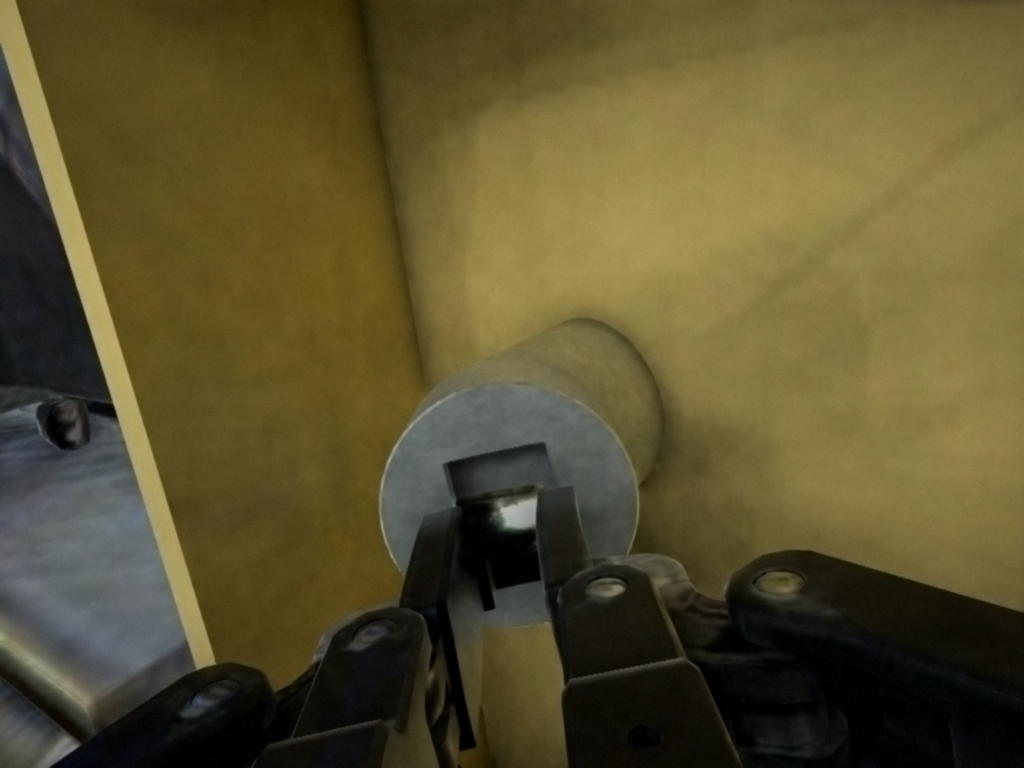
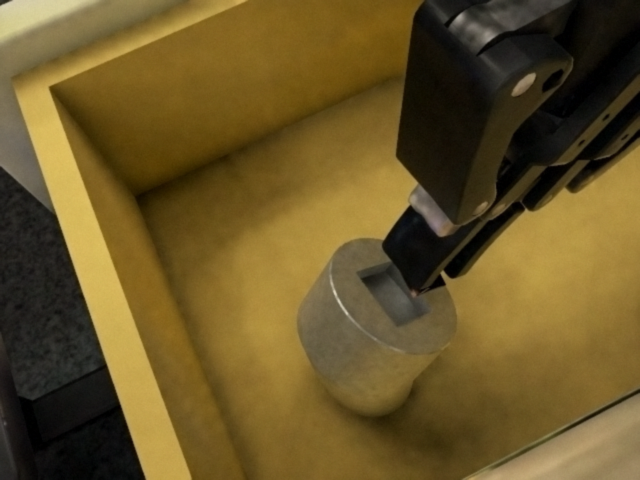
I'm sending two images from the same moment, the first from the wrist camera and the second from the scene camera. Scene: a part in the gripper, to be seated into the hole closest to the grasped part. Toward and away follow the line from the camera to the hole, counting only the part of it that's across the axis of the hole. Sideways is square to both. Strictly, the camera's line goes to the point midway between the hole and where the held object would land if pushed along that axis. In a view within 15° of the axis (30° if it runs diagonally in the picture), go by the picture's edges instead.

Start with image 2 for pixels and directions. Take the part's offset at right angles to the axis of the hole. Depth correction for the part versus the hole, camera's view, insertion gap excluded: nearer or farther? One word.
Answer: nearer

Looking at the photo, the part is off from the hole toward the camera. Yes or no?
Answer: No

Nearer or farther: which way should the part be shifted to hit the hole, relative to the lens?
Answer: Nearer

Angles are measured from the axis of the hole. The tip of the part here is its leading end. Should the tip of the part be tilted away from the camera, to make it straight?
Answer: No

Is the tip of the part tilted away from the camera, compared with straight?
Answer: Yes

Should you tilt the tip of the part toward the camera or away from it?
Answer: toward

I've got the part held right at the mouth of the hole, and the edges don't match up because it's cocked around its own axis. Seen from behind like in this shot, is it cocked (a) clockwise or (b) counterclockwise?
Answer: a

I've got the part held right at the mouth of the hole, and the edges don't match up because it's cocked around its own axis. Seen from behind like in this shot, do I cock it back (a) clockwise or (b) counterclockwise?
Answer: b

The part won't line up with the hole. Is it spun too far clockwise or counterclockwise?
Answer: It's spun 2° too far clockwise.

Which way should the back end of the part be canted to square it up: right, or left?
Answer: It should be canted left.
